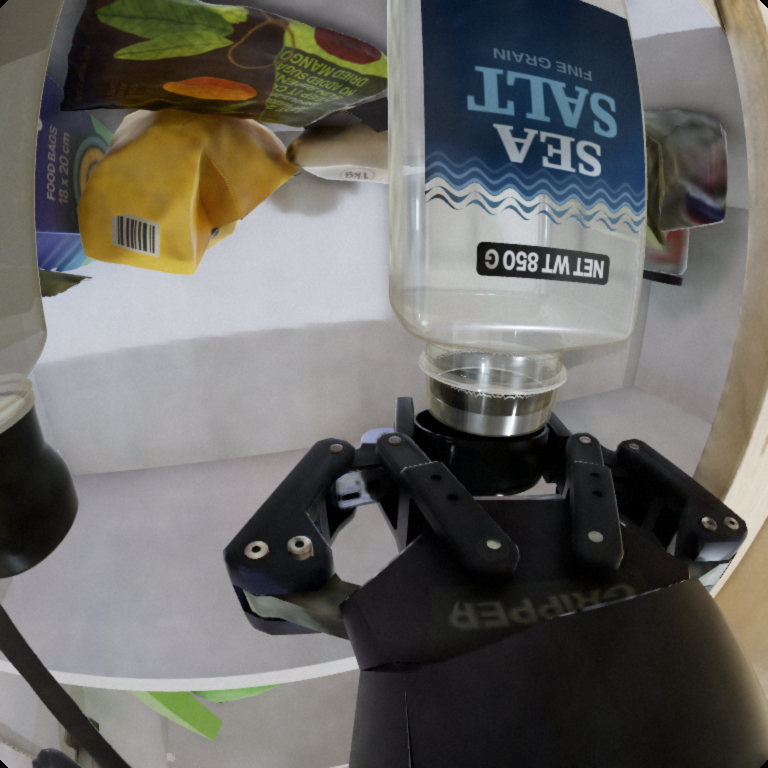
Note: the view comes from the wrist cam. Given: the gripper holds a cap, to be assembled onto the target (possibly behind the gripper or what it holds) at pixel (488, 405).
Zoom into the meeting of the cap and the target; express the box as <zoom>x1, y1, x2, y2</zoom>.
<zoom>340, 320, 610, 590</zoom>
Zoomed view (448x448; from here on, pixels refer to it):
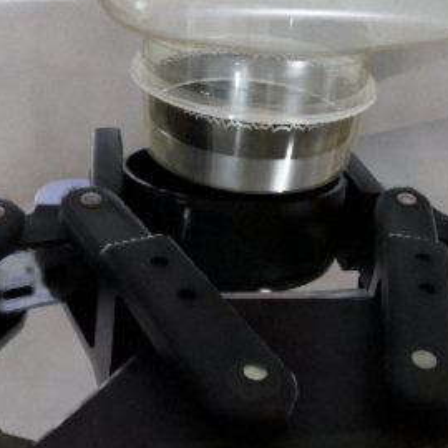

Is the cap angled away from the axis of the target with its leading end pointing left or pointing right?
left

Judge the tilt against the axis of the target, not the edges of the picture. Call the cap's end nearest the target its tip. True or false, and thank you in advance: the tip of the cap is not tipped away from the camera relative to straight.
False

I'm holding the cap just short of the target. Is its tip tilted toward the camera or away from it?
Away from the camera.
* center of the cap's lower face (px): [233, 166]
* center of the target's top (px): [246, 142]
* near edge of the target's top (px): [241, 193]
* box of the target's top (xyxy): [143, 103, 347, 194]
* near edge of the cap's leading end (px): [226, 204]
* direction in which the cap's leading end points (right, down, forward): [0.02, -0.98, -0.19]
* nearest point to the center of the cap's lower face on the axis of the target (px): [243, 168]
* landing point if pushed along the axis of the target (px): [236, 141]
